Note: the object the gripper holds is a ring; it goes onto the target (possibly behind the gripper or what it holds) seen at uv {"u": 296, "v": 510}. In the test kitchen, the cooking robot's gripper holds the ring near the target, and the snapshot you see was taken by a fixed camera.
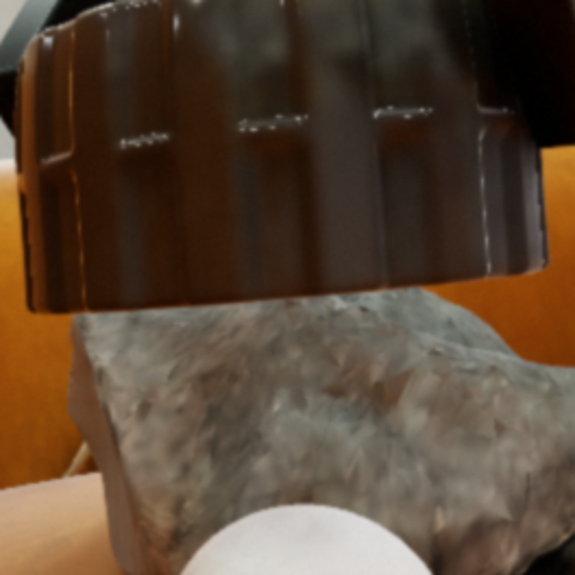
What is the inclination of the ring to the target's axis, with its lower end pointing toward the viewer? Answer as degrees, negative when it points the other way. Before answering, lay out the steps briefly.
Lower end at (278, 294)
30 mm back along its center line: (260, 44)
If it were straight, that would be at (261, 43)
The difference has a component of 0.5 px away from the viewer
At about 1.55 px/mm, that's 0.5 / 1.55 = 0.3 mm
Its upper end leans asin(0.3 / 30) = 1° that way, so its lower end points toward the viewer
Final answer: 1

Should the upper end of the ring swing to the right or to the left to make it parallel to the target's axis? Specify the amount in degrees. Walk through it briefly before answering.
Lower end at (278, 294)
30 mm back along its center line: (260, 44)
If it were straight, that would be at (261, 43)
The difference has a component of 1.3 px to the left
At about 8.48 px/mm, that's 1.3 / 8.48 = 0.2 mm
Its upper end leans asin(0.2 / 30) = 0° that way
Final answer: 0 deg

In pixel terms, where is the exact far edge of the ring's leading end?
(278, 289)

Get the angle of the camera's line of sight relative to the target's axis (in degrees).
77 deg

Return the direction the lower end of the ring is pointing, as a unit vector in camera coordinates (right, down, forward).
[0.09, 0.99, 0.09]

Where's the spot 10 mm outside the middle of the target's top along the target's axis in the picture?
(291, 433)

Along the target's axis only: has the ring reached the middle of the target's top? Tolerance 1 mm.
No

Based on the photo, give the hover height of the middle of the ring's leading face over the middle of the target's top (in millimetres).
27.7 mm

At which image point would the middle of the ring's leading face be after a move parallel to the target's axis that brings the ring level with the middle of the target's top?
(293, 515)
